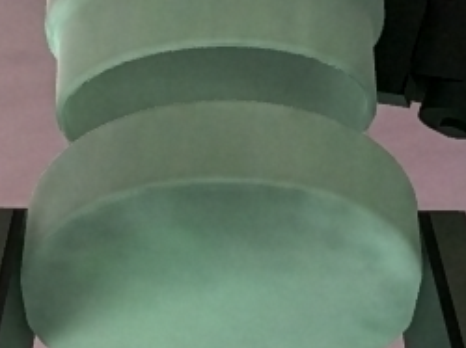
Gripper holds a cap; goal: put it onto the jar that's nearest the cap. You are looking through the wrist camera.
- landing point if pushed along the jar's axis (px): (219, 127)
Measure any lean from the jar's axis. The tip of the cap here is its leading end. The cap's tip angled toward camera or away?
away
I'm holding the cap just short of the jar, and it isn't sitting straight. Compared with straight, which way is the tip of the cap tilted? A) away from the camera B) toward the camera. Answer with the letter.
A
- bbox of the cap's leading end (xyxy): [27, 95, 416, 325]
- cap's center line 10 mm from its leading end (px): (223, 282)
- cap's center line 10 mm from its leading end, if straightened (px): (223, 290)
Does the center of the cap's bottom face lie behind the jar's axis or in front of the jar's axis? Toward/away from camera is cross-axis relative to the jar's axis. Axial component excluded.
behind
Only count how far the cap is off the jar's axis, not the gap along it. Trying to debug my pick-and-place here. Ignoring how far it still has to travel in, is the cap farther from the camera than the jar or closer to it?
Farther
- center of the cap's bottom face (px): (222, 223)
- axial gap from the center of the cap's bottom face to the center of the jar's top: 15 mm
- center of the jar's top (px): (217, 120)
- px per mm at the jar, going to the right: 7.0
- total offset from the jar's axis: 2 mm
